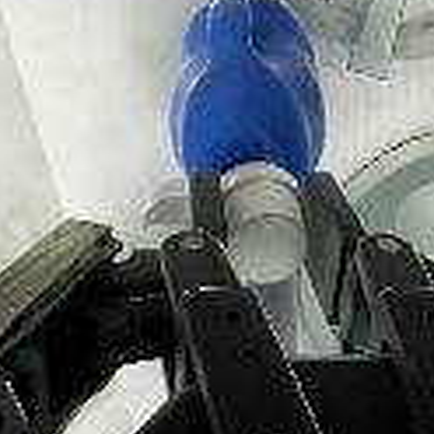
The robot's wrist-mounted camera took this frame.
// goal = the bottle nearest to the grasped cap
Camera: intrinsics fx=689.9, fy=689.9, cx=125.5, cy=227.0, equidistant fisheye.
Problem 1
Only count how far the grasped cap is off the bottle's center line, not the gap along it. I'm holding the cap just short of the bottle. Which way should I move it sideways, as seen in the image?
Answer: Left.
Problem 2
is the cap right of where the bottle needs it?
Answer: yes
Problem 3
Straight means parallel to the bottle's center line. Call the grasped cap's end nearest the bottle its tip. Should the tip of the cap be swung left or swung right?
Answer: It should be swung right.
